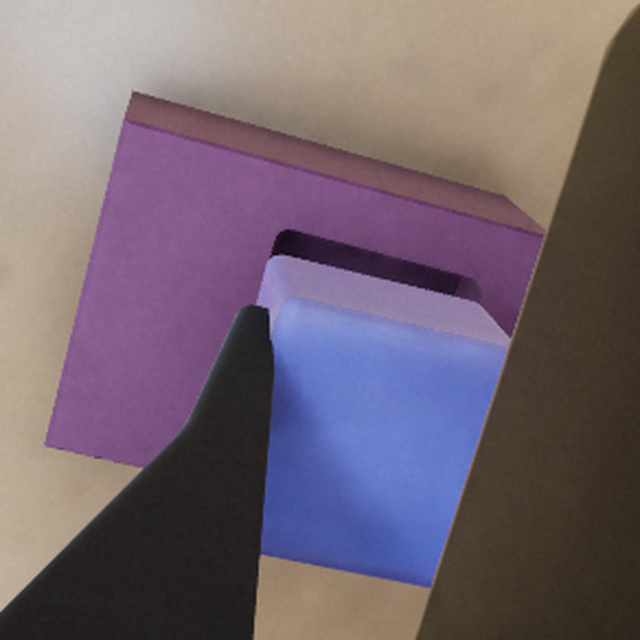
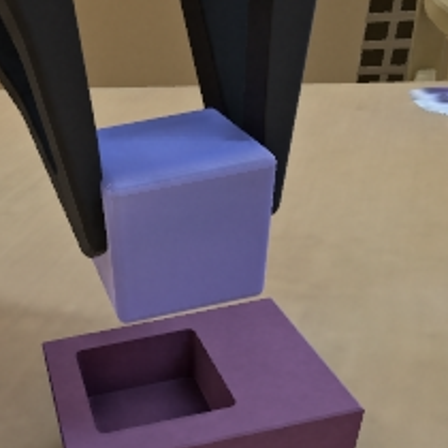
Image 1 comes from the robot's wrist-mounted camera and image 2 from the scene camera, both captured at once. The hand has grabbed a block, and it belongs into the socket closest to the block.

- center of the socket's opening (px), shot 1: (351, 361)
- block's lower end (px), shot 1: (347, 386)
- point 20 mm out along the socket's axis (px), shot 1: (368, 404)
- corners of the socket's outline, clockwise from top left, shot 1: (278, 226), (486, 282), (419, 486), (218, 439)
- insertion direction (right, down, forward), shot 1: [-0.12, -0.33, 0.94]
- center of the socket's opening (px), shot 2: (149, 376)
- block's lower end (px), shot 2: (170, 276)
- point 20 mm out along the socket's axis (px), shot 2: (145, 302)
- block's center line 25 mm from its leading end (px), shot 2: (167, 148)
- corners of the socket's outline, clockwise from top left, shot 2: (74, 351), (193, 327), (238, 405), (97, 434)
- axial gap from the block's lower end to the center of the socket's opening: 27 mm
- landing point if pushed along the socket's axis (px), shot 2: (173, 381)
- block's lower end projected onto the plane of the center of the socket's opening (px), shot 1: (327, 329)
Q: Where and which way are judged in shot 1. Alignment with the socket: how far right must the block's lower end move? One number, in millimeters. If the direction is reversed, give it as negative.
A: +2
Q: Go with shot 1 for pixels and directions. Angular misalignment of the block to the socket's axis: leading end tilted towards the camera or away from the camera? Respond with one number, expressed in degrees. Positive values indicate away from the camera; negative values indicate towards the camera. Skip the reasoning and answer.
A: +1
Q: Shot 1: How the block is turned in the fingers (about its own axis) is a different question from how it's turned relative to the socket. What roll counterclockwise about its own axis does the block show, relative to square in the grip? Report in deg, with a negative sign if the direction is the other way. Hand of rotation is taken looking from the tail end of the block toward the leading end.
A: 0
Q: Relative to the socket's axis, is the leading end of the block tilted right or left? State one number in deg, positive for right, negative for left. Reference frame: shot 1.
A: -1
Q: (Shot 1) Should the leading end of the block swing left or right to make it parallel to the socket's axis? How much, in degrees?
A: right, 1°
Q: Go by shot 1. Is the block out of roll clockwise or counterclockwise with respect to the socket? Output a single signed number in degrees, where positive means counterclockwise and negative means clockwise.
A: +1
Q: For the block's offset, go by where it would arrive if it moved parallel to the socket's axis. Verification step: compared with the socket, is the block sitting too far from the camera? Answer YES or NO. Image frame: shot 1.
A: NO
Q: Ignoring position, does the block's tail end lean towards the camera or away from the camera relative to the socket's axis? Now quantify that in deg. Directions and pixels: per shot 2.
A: towards, 1°
